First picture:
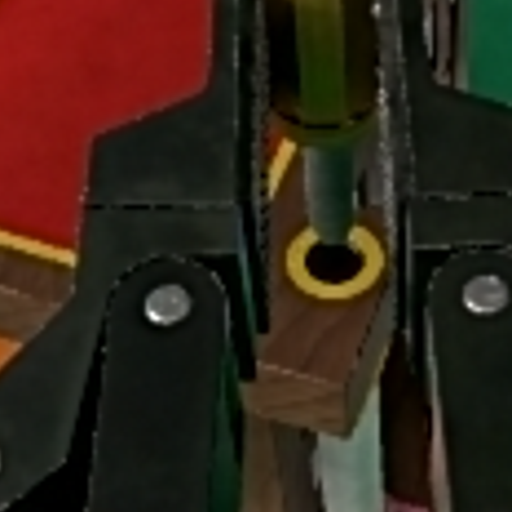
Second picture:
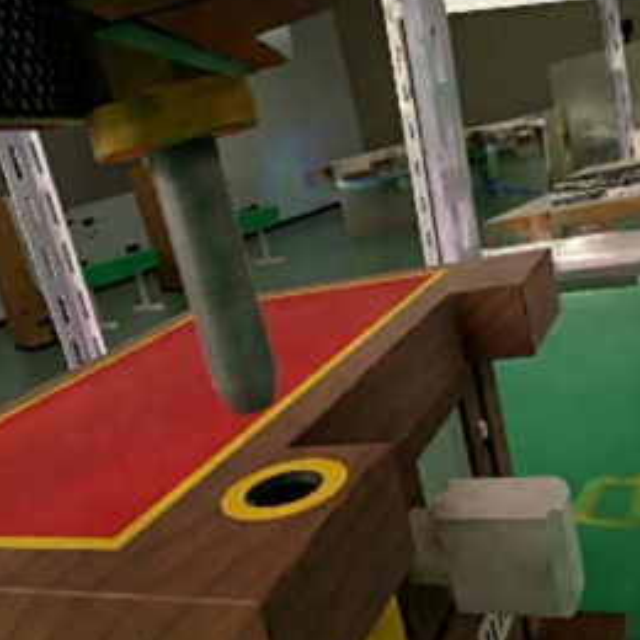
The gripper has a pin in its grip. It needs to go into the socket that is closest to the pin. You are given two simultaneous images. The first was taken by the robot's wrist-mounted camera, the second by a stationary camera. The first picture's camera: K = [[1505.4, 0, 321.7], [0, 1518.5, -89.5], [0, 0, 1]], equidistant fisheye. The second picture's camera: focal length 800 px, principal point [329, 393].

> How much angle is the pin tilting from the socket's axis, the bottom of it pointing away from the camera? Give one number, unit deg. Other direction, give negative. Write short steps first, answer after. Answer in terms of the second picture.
If it were straight, the pin would be seen about 73° from end-on
It's seen about 74° from end-on
Its tail end leans 74 - 73 = 1° away from the camera, so its bottom points towards the camera
Final answer: -1

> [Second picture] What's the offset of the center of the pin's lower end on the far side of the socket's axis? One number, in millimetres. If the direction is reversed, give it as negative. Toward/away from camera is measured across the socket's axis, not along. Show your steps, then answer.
The second picture: bottom at [253, 408], socket at [283, 487]
The first picture: bottom at [333, 234], socket at [334, 259]
Let g be the gap along the axis, d the offset away from the second picture's camera, and s the offset to the right in the second picture
s ≈ -0.7 mm
In the second picture it looks 7.8 mm out along the axis: 0.92 g + 0.39 d = 7.8
In the first picture it looks 3.3 mm out along the axis: 0.6 g + 0.78 d + 0.18 s = 3.3
Solving: g = 9.8 mm, d = -3.2 mm
Final answer: -3.2

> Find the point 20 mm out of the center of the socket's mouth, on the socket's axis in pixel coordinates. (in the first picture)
[328, 164]

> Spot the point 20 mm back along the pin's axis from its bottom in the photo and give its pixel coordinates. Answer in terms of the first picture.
[327, 129]

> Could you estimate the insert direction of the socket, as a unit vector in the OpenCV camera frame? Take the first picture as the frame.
[0.05, 0.76, 0.64]

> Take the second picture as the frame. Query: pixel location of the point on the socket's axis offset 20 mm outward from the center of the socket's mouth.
[229, 295]

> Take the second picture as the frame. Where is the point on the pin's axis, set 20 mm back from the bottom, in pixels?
[193, 191]

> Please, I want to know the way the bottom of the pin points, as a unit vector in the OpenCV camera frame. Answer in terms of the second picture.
[0.23, 0.93, 0.28]

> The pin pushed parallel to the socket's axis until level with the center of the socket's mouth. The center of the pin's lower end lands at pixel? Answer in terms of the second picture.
[280, 501]

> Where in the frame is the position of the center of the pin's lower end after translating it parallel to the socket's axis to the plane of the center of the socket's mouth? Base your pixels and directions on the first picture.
[336, 278]
